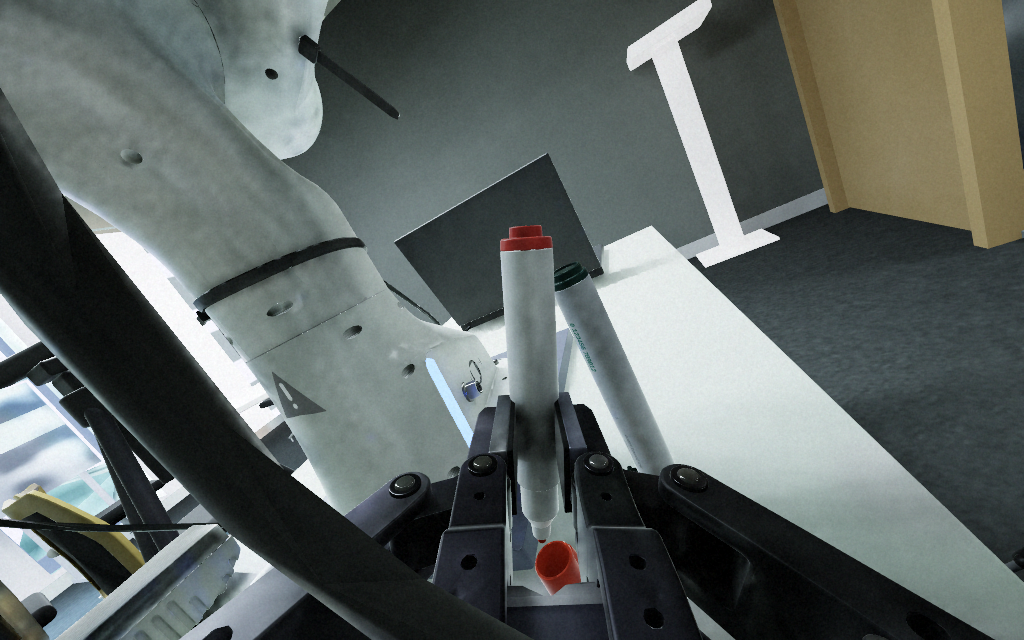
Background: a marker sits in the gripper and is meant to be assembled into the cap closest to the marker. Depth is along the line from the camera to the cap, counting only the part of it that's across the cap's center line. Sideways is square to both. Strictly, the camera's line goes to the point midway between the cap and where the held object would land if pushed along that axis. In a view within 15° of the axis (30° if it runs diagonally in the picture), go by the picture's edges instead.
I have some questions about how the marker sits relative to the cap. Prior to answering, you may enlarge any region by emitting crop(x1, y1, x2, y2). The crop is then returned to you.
crop(490, 470, 610, 590)
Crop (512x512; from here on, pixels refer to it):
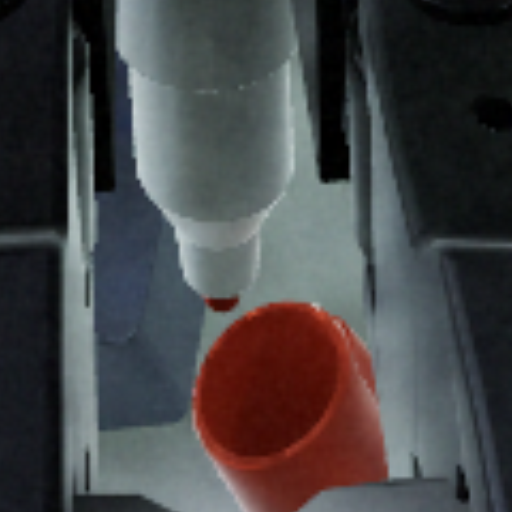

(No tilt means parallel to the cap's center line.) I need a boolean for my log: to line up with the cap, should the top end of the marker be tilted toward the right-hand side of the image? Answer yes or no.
no

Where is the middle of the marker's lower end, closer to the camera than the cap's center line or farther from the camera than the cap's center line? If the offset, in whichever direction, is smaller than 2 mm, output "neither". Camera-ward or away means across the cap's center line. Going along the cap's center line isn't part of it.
neither
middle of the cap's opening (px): [269, 380]
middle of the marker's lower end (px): [222, 305]
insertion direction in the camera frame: [0.46, 0.85, 0.24]
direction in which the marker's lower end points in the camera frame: [0.06, 0.97, 0.22]
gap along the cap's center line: 10.2 mm
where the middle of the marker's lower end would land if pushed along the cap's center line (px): [268, 380]
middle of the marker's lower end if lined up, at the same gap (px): [222, 305]
